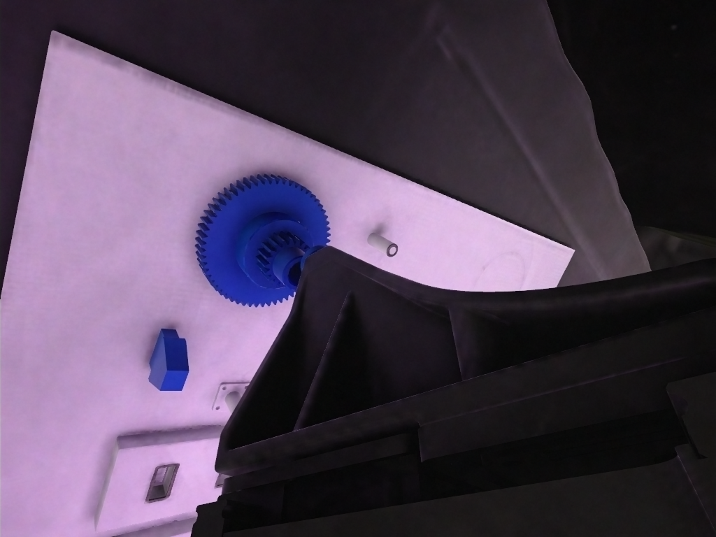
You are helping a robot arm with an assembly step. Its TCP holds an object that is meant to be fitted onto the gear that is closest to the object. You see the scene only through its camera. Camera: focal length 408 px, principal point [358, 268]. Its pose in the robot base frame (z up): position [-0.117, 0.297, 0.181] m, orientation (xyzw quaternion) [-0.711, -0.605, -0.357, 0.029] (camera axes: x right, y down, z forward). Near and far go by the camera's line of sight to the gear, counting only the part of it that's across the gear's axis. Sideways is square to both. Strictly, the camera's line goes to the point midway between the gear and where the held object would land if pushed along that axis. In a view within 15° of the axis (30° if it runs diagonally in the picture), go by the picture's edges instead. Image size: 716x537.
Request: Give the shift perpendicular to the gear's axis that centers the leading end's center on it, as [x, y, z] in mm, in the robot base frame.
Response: [4.3, -6.3, 0.0]
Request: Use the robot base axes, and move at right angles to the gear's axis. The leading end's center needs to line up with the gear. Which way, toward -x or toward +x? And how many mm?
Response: 4 mm +x
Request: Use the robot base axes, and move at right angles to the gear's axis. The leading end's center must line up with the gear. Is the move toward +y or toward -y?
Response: -y
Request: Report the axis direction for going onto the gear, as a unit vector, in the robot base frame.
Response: [0.00, 0.00, -1.00]
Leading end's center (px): [316, 262]
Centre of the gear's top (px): [300, 273]
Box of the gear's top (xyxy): [282, 256, 317, 291]
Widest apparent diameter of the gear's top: 39 px
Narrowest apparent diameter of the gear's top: 31 px
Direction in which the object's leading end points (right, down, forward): [-0.51, -0.35, 0.78]
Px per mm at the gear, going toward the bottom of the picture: 2.5
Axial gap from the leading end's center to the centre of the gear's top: 2 mm
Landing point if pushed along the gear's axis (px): [313, 260]
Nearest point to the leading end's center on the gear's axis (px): [303, 276]
